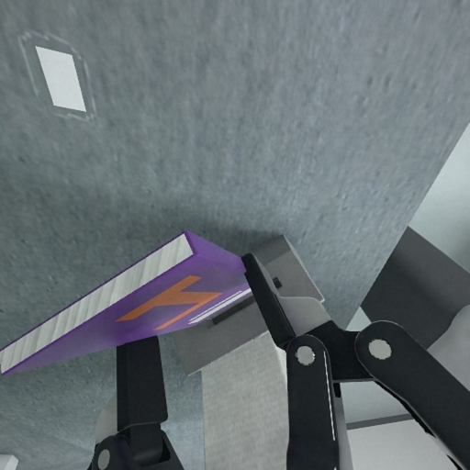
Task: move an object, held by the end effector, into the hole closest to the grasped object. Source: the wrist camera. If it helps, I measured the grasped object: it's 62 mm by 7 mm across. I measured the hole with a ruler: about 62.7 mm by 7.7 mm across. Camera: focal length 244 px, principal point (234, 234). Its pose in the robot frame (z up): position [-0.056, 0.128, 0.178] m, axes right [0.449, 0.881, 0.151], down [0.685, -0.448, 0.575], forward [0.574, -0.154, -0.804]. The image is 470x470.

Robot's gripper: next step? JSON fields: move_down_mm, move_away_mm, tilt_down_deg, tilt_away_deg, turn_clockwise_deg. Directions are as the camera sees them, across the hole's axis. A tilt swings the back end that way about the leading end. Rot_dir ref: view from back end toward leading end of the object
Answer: {"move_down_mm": 1.3, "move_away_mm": -3.7, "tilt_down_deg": -4, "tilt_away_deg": 2, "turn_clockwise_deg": -1}

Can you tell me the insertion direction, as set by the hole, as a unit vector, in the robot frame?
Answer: [0.86, 0.00, -0.51]

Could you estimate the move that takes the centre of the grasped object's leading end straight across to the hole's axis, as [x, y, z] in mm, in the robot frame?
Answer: [1.6, 2.4, 2.7]

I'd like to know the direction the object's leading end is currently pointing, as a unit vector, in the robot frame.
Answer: [0.82, 0.01, -0.57]
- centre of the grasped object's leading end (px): (230, 299)
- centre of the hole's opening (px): (242, 303)
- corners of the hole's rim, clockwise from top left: (203, 319), (276, 276), (282, 285), (208, 329)
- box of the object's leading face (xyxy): [191, 271, 273, 325]
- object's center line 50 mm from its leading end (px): (198, 300)
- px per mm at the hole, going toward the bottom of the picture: 1.4
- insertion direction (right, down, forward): [0.31, 0.30, 0.90]
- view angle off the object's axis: 18 degrees
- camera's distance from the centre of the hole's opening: 18.3 cm

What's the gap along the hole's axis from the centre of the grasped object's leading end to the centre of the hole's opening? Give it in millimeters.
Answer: Can't tell exactly from this far: probably 2 to 21 mm. A closer look would help.
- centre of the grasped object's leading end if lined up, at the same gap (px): (235, 302)
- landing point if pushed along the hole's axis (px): (237, 300)
